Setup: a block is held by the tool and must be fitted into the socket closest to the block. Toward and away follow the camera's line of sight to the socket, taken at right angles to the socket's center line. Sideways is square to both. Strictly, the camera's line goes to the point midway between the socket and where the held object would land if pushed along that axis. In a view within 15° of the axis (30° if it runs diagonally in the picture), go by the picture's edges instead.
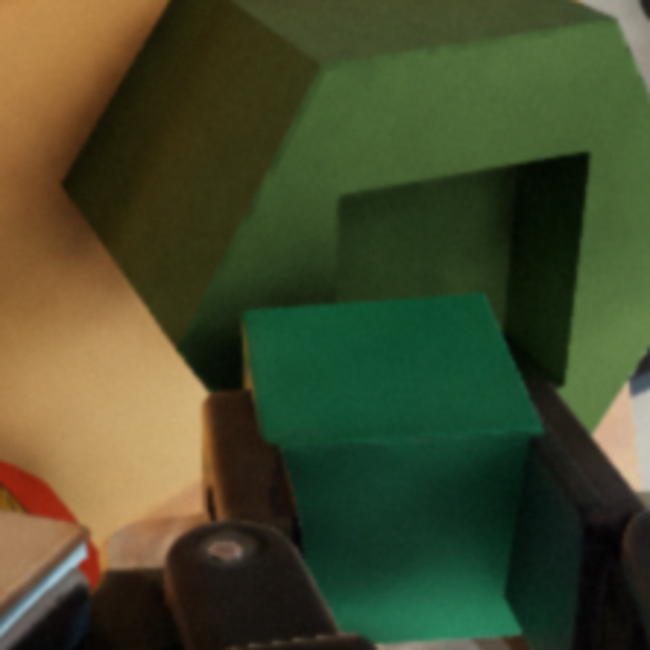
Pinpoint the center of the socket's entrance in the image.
(458, 297)

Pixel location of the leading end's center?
(360, 400)

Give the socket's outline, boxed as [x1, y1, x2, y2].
[334, 150, 590, 436]

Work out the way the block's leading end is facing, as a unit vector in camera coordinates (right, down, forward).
[-0.02, -0.58, 0.82]

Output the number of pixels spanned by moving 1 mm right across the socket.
7.8

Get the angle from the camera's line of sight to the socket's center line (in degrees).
38 deg

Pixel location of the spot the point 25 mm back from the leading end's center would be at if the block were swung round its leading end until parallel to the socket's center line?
(452, 505)

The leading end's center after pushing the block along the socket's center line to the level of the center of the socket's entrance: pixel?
(332, 368)

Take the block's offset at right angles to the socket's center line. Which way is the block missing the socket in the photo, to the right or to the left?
It's missing it to the left.

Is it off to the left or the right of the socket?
left

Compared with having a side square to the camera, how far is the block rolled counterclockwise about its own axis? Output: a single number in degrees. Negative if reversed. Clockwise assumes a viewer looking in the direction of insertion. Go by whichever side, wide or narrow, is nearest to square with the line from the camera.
-13

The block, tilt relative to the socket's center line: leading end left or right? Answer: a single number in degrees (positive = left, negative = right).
-14

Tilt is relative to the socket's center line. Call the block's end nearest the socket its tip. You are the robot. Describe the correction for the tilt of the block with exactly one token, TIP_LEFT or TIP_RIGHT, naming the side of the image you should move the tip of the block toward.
TIP_LEFT
